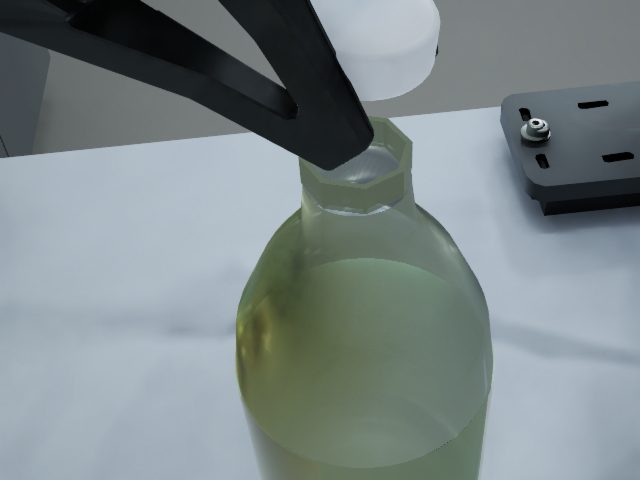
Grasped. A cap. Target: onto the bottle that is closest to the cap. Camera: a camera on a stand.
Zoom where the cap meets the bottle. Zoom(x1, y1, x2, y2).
zoom(200, 0, 470, 270)
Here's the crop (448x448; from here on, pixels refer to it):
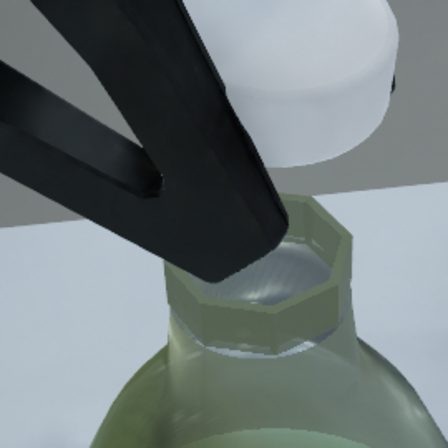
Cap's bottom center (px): x=267, y=92
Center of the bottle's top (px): x=258, y=248
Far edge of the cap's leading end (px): x=264, y=20
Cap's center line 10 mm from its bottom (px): x=273, y=28
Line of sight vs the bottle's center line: 49°
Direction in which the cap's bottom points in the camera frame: [-0.03, 0.65, 0.76]
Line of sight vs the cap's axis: 52°
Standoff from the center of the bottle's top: 20.2 mm
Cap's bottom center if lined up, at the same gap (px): x=253, y=128
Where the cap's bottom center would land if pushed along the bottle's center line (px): x=271, y=212
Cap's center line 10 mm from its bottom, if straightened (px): x=265, y=26
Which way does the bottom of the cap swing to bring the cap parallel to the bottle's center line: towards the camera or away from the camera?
Towards
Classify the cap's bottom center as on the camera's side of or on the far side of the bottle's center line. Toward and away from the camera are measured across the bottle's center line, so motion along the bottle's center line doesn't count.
Far side
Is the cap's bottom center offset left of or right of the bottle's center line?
Right
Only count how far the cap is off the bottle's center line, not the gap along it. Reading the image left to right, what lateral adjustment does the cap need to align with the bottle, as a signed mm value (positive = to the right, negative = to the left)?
-2.0 mm
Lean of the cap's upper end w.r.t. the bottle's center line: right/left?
Right
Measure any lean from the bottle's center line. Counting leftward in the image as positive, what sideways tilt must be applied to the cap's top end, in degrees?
5°
